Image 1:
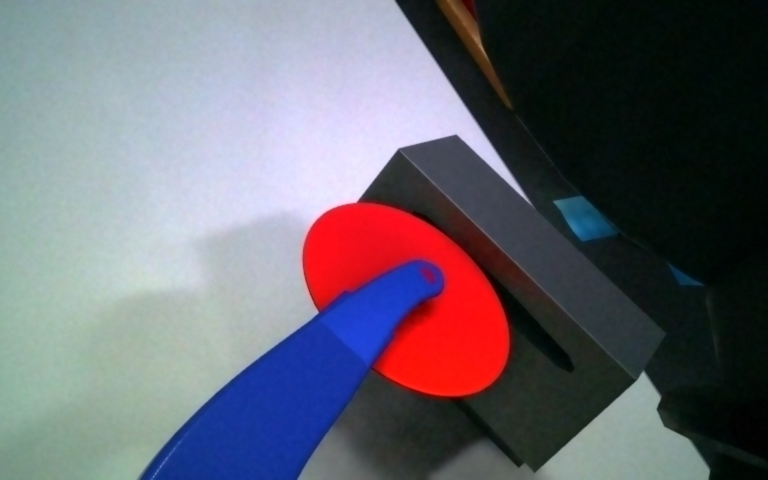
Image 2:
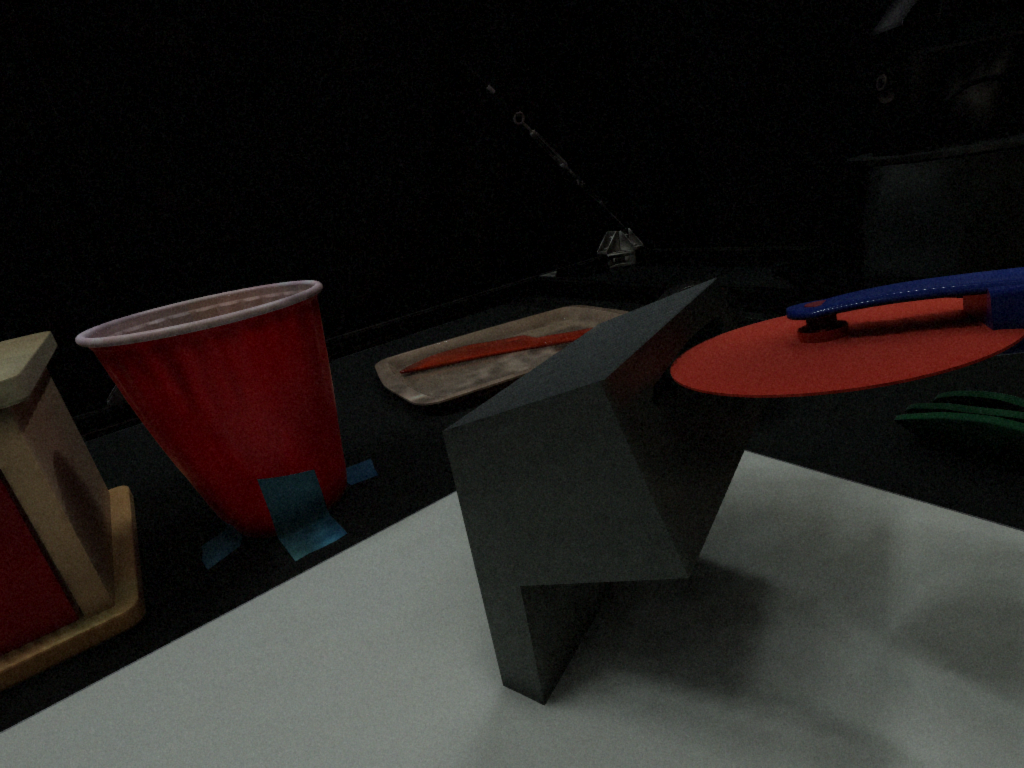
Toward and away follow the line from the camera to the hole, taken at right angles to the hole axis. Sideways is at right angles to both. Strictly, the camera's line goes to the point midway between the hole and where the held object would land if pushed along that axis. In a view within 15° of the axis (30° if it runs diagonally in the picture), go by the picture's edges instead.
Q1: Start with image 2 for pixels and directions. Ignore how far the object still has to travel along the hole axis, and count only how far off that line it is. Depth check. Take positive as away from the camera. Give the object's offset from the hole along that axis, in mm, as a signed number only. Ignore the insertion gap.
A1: -19
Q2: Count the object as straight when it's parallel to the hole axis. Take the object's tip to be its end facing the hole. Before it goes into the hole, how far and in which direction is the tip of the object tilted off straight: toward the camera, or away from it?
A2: 16° toward the camera
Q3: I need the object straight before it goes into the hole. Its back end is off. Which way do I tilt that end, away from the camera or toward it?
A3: Toward the camera.
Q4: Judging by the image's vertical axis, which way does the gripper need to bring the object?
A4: Up
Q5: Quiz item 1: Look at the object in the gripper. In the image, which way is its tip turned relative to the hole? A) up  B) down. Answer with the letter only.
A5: A
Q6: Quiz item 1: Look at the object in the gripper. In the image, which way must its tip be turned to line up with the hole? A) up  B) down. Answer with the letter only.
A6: B
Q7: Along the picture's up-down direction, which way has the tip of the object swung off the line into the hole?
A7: Upward
